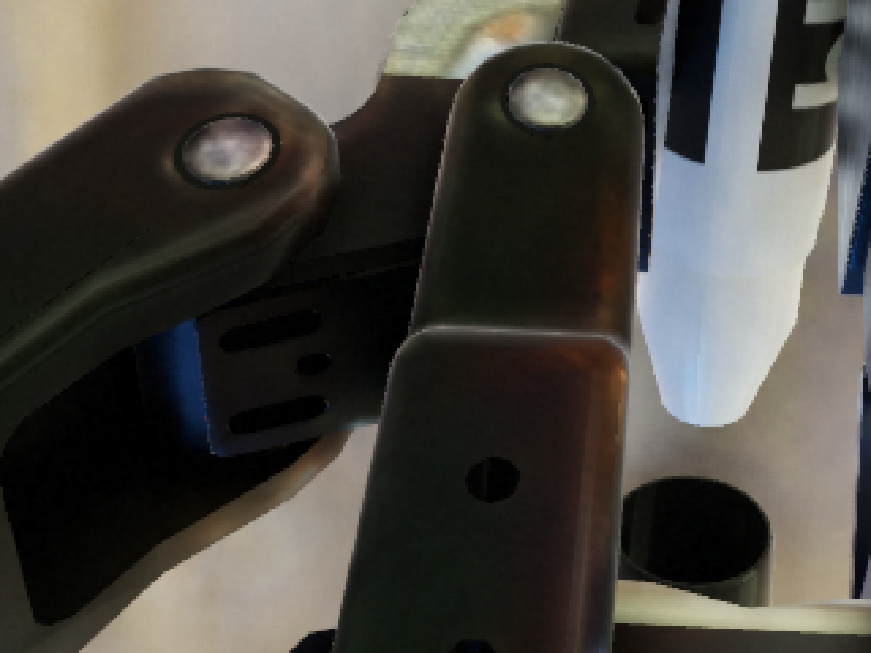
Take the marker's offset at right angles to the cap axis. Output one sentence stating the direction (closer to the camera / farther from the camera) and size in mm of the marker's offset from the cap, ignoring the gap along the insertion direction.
The marker is 1.5 mm closer to the camera.
